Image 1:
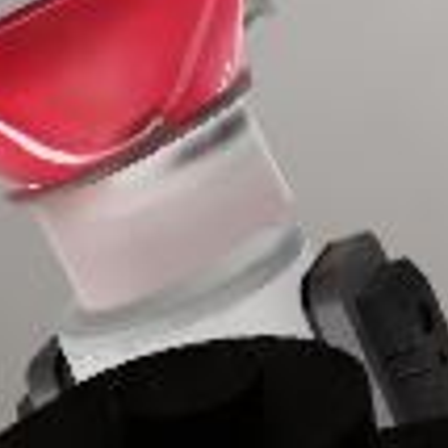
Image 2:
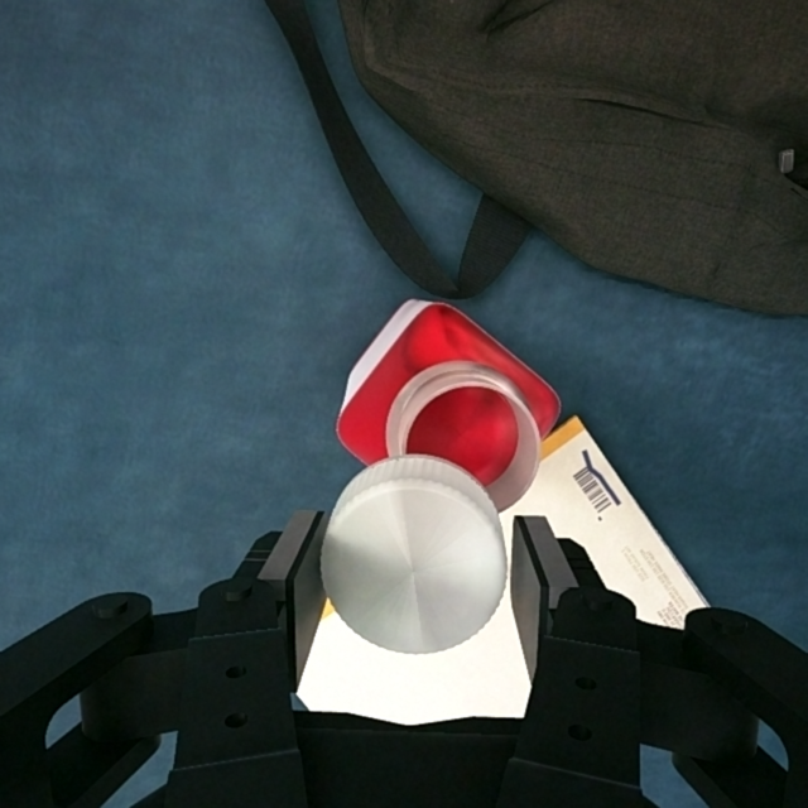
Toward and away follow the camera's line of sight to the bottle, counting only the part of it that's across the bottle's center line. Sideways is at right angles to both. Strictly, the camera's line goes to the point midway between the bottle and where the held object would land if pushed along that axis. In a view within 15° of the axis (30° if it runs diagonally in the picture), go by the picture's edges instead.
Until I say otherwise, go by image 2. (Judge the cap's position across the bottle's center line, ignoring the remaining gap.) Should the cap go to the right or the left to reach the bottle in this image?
The right

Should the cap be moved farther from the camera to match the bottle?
No

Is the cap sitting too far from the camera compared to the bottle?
Yes

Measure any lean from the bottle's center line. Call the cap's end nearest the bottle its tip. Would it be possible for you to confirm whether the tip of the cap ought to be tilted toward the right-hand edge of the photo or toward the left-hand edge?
It ought to be tilted toward the left-hand edge.

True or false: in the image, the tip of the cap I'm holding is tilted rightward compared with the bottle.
True
